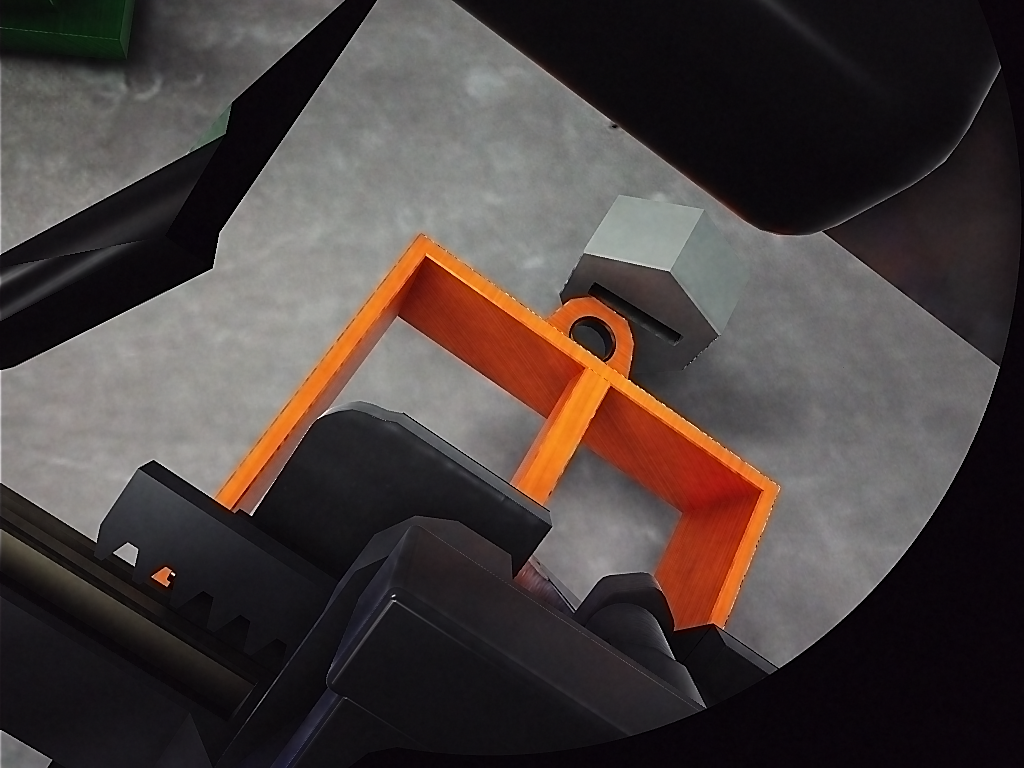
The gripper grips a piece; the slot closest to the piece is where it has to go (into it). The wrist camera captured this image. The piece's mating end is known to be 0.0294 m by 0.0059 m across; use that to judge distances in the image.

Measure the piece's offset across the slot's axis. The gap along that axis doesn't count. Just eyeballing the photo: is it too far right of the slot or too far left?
It's too far left.

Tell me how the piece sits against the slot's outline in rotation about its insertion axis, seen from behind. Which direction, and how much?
Clockwise, 7 degrees

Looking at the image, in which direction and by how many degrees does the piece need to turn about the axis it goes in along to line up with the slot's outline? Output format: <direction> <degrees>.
counterclockwise 7

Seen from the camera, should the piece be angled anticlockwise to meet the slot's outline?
Yes

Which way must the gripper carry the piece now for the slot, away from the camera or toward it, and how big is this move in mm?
Away from the camera, 4.6 mm.
